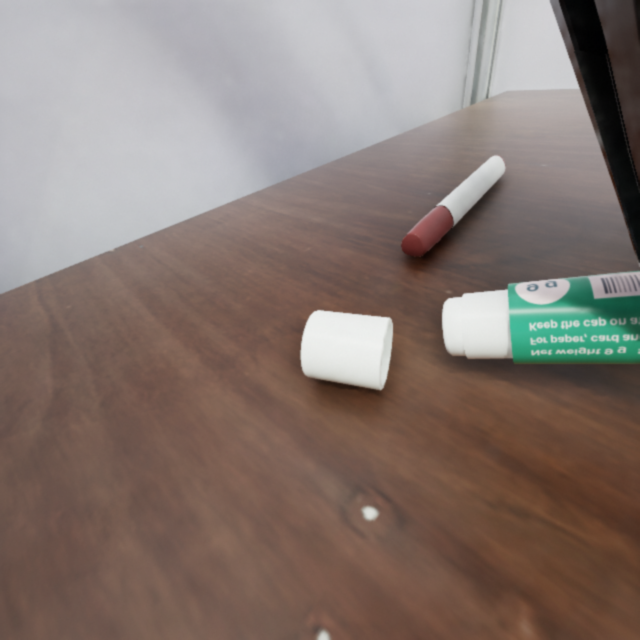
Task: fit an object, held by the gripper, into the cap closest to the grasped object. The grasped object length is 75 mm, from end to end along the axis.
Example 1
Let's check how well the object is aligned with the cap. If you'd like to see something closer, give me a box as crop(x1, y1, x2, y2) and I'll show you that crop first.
crop(240, 190, 630, 580)
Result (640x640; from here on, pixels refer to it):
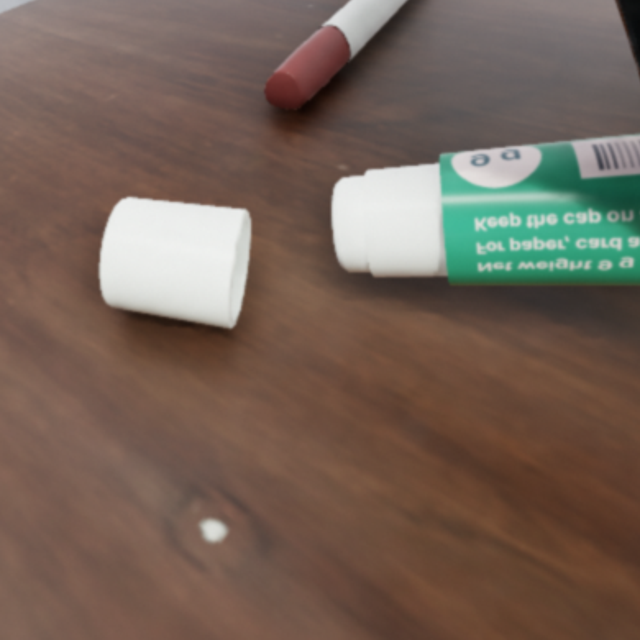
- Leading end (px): (340, 224)
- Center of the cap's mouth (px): (241, 269)
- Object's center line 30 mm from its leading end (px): (577, 212)
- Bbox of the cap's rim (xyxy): [231, 218, 249, 320]
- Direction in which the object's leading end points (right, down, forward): [-0.86, 0.06, 0.50]
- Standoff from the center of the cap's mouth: 14.5 mm
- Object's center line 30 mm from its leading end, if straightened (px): (563, 250)

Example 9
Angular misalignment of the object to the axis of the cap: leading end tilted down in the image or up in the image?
Down

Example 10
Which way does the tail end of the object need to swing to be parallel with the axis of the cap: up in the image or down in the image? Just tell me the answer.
Down

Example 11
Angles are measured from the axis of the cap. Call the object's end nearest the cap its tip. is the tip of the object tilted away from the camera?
yes

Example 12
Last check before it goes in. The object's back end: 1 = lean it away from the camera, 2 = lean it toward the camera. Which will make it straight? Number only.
1
